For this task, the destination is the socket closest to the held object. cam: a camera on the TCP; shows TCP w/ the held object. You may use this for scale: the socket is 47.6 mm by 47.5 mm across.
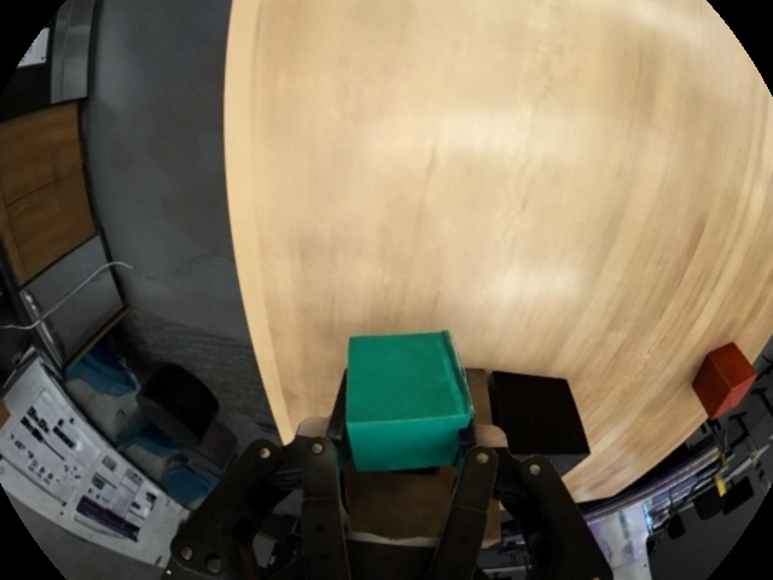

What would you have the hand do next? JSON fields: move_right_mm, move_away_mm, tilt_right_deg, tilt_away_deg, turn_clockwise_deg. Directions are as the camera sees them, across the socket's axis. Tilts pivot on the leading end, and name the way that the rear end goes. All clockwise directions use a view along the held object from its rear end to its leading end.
{"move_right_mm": -0.1, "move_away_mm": 8.2, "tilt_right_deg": 1, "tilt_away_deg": 0, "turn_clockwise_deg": 11}
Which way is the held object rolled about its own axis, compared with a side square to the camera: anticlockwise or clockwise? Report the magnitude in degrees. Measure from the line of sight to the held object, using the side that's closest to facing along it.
9° anticlockwise
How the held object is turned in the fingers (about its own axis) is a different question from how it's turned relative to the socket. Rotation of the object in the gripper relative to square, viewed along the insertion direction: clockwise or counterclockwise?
Counterclockwise
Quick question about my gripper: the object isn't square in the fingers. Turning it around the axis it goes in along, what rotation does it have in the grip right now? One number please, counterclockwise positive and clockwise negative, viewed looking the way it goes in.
9°
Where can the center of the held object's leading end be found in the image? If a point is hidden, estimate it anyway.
(401, 429)
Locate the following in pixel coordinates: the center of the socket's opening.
(401, 435)
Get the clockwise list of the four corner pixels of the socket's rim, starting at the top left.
(366, 398), (442, 405), (441, 475), (351, 466)
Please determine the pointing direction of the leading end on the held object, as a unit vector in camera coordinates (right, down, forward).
[0.00, 0.84, 0.54]
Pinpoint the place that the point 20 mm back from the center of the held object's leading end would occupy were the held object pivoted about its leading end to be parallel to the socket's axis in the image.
(403, 406)
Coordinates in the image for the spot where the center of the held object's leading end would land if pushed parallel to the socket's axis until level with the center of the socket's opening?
(399, 447)
